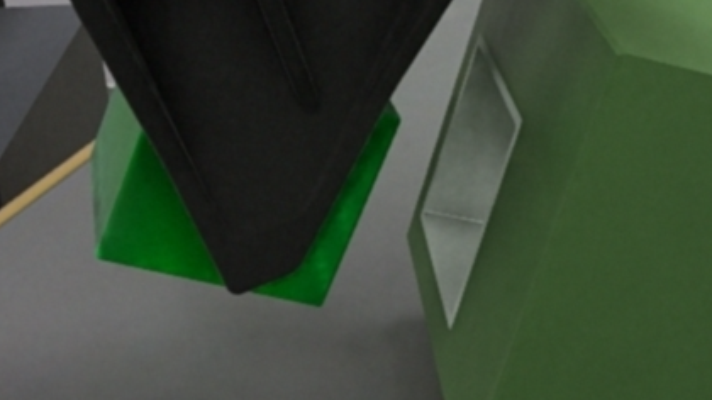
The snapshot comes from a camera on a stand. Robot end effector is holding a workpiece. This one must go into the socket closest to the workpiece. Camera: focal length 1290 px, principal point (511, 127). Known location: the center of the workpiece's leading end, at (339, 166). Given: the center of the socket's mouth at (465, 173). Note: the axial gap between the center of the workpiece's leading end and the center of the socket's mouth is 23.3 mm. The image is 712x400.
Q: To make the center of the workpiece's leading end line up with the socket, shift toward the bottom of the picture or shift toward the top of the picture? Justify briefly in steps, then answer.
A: Leading end at (339, 166), socket at (465, 173)
Gap along the axis ≈ 23.3 mm
Pushed straight in, it lands at (461, 191)
Its miss has a component of 18.5 px toward the bottom of the picture
Scale that way ≈ 5.35 px/mm
Offset = 18.5 / 5.35 = 3.5 mm
Final answer: up

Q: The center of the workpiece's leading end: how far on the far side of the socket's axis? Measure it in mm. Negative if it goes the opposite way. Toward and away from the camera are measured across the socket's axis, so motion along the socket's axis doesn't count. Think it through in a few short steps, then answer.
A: Leading end at (339, 166), socket at (465, 173)
Gap along the axis ≈ 23.3 mm
Pushed straight in, it lands at (461, 191)
Its miss has a component of 0.8 px further from the camera
Scale that way ≈ 1.38 px/mm
Offset = 0.8 / 1.38 = 0.6 mm
Final answer: 0.6

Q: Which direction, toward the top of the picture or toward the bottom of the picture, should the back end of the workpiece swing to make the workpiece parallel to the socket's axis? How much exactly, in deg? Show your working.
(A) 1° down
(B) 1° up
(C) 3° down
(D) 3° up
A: Leading end at (339, 166)
30 mm back along its center line: (179, 123)
If it were straight, that would be at (173, 132)
The difference has a component of 9.8 px toward the top of the picture
At about 5.76 px/mm, that's 9.8 / 5.76 = 1.7 mm
Its back end leans asin(1.7 / 30) = 3° that way, so its leading end points toward the bottom of the picture
Final answer: C

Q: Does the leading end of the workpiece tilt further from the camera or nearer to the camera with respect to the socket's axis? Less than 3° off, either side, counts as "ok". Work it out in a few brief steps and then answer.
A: If it were straight, the workpiece would be seen about 80° from end-on
It's seen about 71° from end-on
Its back end leans 80 - 71 = 9° nearer to the camera, so its leading end points further from the camera
Final answer: further

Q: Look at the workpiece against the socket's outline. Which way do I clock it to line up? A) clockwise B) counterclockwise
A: A

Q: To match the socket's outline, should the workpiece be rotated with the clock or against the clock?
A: with

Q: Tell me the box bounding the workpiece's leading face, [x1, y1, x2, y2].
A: [287, 37, 403, 309]

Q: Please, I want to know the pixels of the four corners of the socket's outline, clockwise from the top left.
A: (478, 43), (516, 126), (451, 316), (424, 212)

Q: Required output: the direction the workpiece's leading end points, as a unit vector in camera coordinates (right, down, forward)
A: [0.87, 0.26, 0.43]

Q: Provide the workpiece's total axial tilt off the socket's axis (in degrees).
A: 10°
